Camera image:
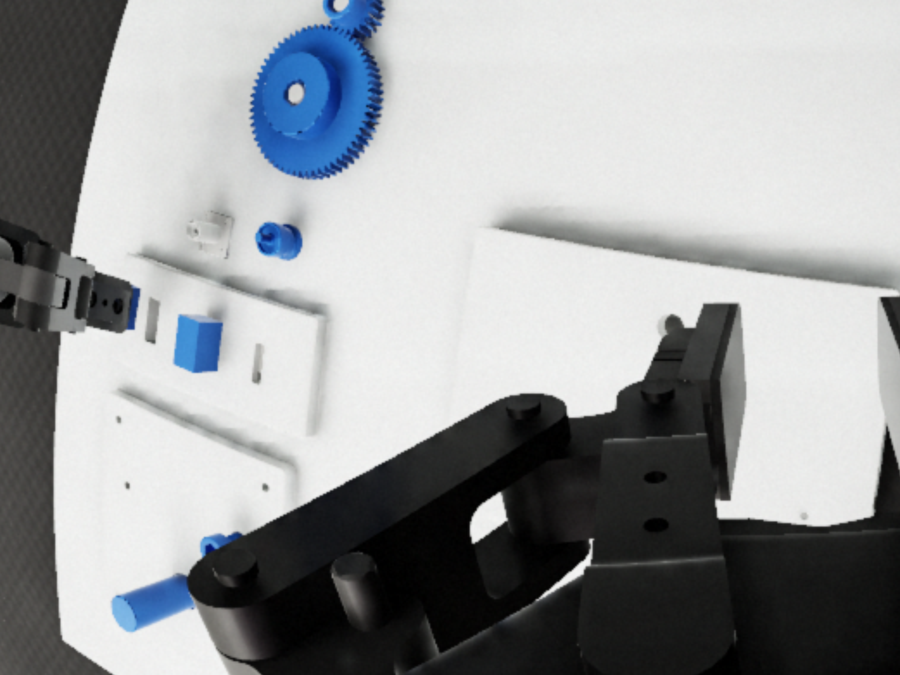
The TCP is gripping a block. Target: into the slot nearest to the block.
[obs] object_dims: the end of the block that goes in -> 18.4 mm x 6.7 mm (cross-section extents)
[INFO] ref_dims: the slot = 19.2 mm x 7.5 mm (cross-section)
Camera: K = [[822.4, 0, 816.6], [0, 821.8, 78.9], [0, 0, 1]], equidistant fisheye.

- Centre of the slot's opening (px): [151, 321]
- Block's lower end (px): [132, 306]
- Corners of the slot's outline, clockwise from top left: [148, 297], [159, 301], [155, 344], [144, 340]
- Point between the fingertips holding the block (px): [101, 301]
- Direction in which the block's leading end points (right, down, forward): [-0.03, 0.25, 0.97]
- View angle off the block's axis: 46 degrees
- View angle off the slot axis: 45 degrees
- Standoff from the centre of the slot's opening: 9.9 mm
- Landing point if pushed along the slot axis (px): [147, 307]
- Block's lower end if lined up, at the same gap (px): [137, 320]
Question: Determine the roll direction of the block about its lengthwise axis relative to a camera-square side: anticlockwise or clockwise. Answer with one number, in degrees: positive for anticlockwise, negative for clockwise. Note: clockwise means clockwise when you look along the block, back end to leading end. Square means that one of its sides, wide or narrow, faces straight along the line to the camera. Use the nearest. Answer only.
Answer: -16
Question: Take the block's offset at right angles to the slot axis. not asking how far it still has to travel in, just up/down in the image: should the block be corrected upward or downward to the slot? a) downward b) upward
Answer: a
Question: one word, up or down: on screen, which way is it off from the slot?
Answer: up
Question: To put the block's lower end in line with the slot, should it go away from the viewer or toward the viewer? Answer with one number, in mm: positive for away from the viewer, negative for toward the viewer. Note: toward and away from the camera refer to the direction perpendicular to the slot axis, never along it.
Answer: -2.6
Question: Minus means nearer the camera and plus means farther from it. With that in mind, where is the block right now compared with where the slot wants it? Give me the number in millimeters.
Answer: +2.6 mm
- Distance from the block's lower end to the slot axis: 6.3 mm
